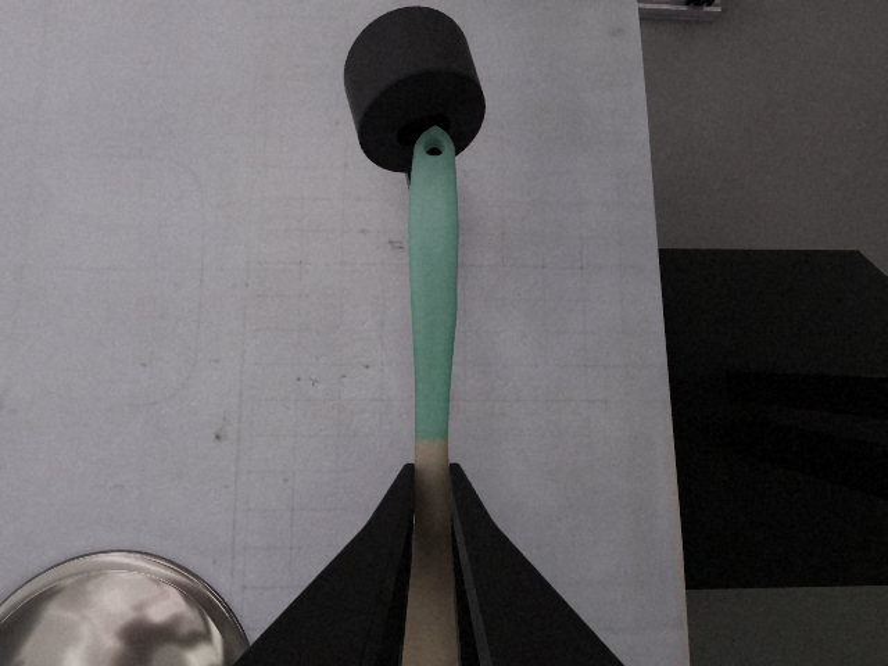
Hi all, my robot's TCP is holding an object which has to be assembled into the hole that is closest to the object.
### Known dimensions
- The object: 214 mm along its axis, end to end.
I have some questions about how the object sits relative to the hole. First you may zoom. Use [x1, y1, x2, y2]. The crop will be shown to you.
[340, 70, 570, 300]
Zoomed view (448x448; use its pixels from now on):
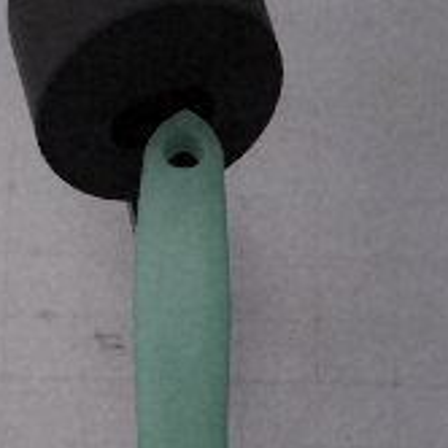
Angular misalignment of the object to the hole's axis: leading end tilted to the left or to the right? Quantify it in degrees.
Right, 15 deg
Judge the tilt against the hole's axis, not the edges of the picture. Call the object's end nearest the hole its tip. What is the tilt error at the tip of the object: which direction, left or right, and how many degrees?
Right, 15°
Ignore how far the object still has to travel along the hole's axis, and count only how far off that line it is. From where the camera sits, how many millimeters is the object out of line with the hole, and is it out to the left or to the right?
4 mm, to the right
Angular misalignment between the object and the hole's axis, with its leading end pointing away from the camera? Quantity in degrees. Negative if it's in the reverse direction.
3
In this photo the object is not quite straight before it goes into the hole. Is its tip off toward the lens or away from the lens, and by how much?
Away from the lens, 3°
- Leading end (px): [185, 120]
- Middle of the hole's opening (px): [162, 121]
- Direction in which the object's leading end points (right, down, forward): [0.00, -1.00, 0.08]
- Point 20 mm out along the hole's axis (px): [191, 219]
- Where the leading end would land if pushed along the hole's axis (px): [183, 113]
